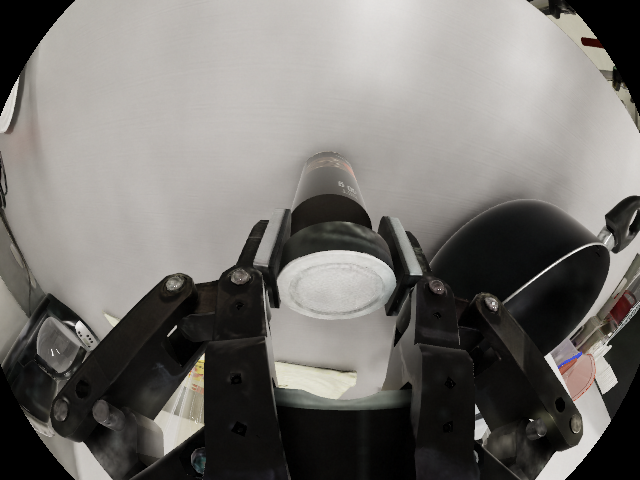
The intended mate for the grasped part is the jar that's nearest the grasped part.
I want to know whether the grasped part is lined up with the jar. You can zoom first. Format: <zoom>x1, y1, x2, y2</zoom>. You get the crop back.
<zoom>230, 130, 470, 370</zoom>
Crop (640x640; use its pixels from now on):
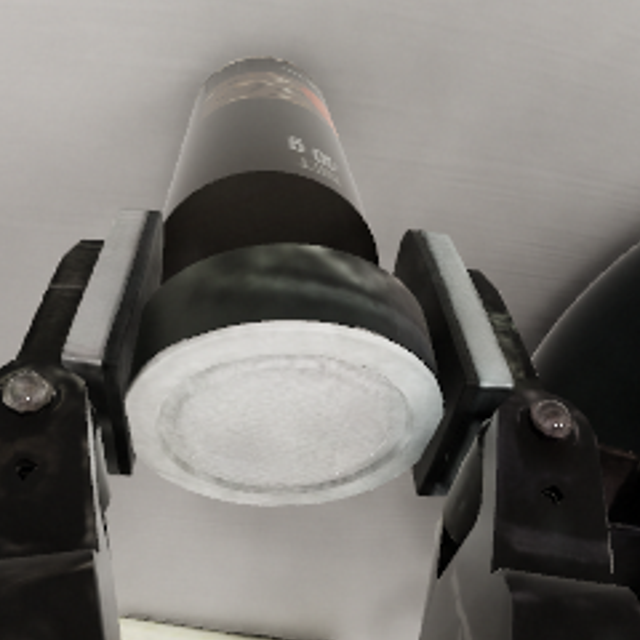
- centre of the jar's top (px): [265, 277]
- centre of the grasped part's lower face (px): [281, 356]
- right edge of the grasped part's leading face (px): [426, 351]
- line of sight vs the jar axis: 32°
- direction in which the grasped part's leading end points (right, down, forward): [0.02, -0.71, 0.71]
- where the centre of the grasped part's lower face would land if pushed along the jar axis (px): [275, 259]
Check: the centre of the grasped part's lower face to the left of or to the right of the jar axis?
right
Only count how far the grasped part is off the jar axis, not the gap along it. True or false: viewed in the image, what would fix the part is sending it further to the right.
False
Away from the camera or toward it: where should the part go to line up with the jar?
Away from it
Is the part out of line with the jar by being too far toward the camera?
Yes
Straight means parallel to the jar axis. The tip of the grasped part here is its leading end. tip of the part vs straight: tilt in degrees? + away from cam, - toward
-11°
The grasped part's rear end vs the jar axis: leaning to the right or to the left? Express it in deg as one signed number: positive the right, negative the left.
-1
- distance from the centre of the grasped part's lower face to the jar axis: 4.1 mm
